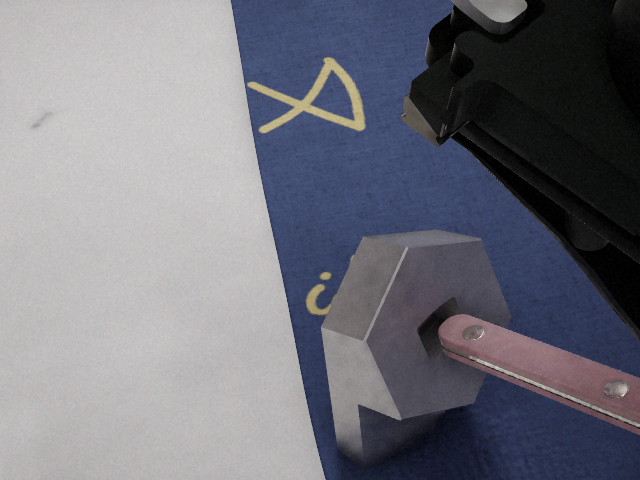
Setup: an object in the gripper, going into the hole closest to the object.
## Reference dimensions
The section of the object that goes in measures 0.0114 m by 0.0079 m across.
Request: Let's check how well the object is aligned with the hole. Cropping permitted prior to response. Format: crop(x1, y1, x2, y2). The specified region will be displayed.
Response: crop(390, 220, 570, 400)
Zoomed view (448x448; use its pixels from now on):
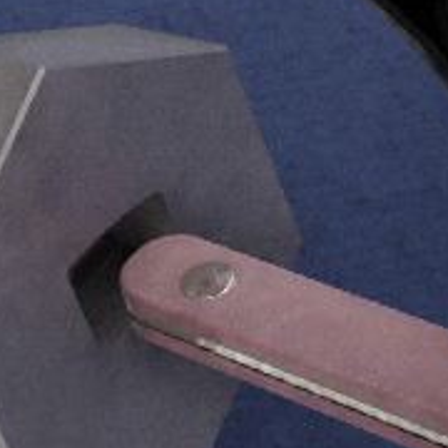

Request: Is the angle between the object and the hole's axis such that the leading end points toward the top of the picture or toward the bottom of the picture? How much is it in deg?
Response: Up, 3.9°

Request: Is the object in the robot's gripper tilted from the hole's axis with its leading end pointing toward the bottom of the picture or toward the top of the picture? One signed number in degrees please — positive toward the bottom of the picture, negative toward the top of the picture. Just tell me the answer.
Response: -3.9

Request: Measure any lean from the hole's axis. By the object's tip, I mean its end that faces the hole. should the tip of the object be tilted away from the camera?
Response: yes

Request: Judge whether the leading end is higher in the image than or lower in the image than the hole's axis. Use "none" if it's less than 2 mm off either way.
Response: none

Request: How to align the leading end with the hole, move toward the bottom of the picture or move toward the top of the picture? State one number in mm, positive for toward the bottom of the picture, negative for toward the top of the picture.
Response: -0.4
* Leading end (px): (139, 276)
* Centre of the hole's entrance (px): (130, 270)
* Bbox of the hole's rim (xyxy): [63, 184, 194, 356]
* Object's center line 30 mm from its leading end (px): (347, 357)
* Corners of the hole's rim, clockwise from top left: (63, 268), (158, 184), (194, 271), (102, 356)
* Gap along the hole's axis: 1.0 mm
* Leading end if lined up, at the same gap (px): (136, 271)
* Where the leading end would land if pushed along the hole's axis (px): (133, 274)
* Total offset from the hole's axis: 0.7 mm
